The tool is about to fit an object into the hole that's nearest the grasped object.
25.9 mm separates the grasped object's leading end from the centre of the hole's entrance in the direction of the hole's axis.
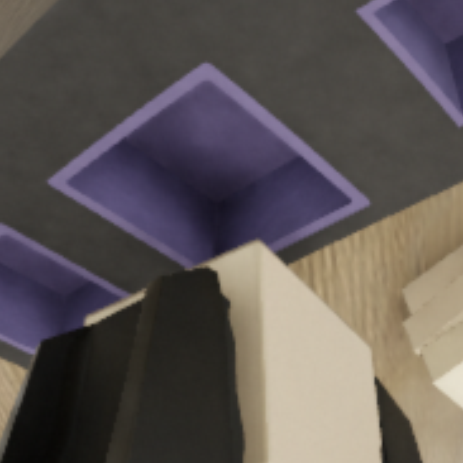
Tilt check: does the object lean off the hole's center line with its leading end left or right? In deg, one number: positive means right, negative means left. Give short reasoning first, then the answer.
Leading end at (232, 328)
10 mm back along its center line: (233, 391)
If it were straight, that would be at (229, 392)
The difference has a component of 3.6 px right
At about 7.5 px/mm, that's 3.6 / 7.5 = 0.5 mm
Its rear end leans asin(0.5 / 10) = 3° that way, so its leading end points left
Answer: -3
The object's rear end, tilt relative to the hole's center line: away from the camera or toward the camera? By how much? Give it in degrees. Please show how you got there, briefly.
If it were straight, the object would be seen about 59° from end-on
It's seen about 57° from end-on
Its rear end leans 59 - 57 = 2° toward the camera, so its leading end points away from the camera
Answer: Toward, 2°
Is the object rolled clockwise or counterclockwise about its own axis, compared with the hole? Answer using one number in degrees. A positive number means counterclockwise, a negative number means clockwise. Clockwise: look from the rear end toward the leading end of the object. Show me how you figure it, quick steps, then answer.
Across its leading end, its midline runs from (154, 358) to (321, 293)
Matched to the hole, that would run from (163, 363) to (312, 287)
So it's rolled about 8° clockwise
Answer: -8
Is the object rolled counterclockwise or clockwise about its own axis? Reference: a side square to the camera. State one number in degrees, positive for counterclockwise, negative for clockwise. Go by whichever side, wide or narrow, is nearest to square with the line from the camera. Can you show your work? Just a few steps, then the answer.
Across its leading end, its midline runs from (154, 358) to (321, 293)
Square to the camera, that would run from (131, 330) to (333, 327)
So it's rolled about 35° counterclockwise
Answer: 35
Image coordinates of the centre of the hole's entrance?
(209, 189)
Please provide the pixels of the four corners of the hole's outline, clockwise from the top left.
(64, 182), (205, 77), (354, 201), (212, 274)
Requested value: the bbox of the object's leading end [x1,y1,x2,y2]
[83, 232, 371, 396]
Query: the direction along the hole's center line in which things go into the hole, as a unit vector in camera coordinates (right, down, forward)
[0.04, -0.89, 0.46]
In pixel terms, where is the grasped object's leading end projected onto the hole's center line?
(199, 327)
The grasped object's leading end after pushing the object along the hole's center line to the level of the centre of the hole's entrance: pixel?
(238, 189)
